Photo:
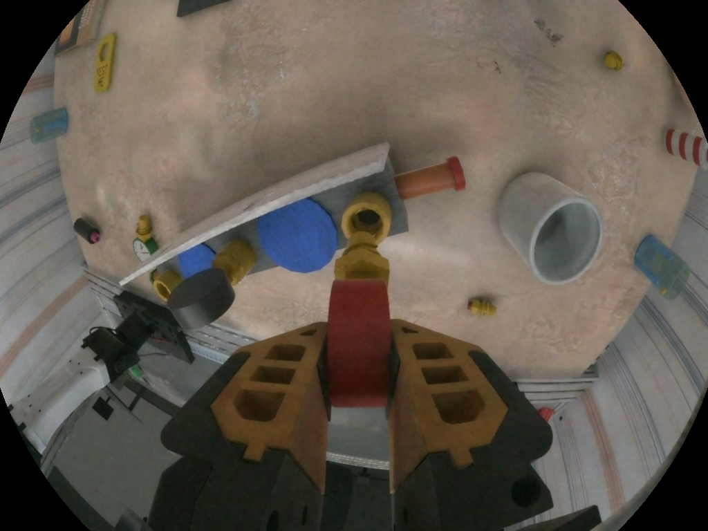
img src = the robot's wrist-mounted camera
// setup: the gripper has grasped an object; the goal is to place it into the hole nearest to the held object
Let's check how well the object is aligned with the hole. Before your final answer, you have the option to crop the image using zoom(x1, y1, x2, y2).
zoom(290, 180, 430, 320)
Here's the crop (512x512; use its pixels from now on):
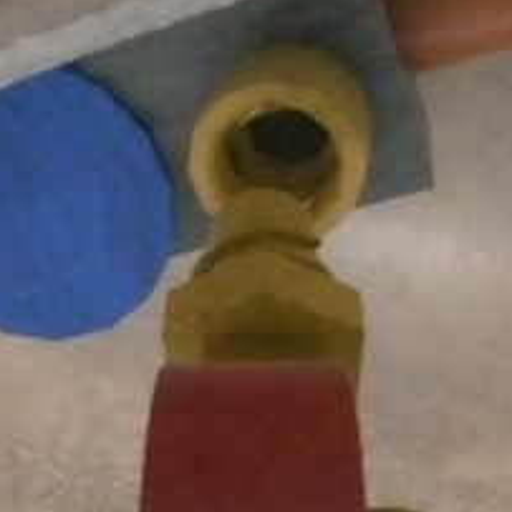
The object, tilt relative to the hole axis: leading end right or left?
left
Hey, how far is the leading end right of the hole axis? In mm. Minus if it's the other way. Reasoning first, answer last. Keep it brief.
Leading end at (262, 224), hole at (275, 167)
Gap along the axis ≈ 20.8 mm
Pushed straight in, it lands at (279, 167)
Its miss has a component of 3.3 px right
Scale that way ≈ 6.1 px/mm
Offset = 3.3 / 6.1 = 0.5 mm
Final answer: 0.5
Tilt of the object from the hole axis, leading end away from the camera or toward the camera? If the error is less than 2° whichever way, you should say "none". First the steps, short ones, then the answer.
Leading end at (262, 224)
30 mm back along its center line: (263, 378)
If it were straight, that would be at (229, 338)
The difference has a component of 33.8 px away from the camera
At about 6.79 px/mm, that's 33.8 / 6.79 = 5.0 mm
Its tail end leans asin(5.0 / 30) = 10° that way, so its leading end points toward the camera
Final answer: toward
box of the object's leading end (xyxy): [212, 183, 312, 262]
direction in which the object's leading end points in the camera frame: [0.02, -0.69, 0.72]
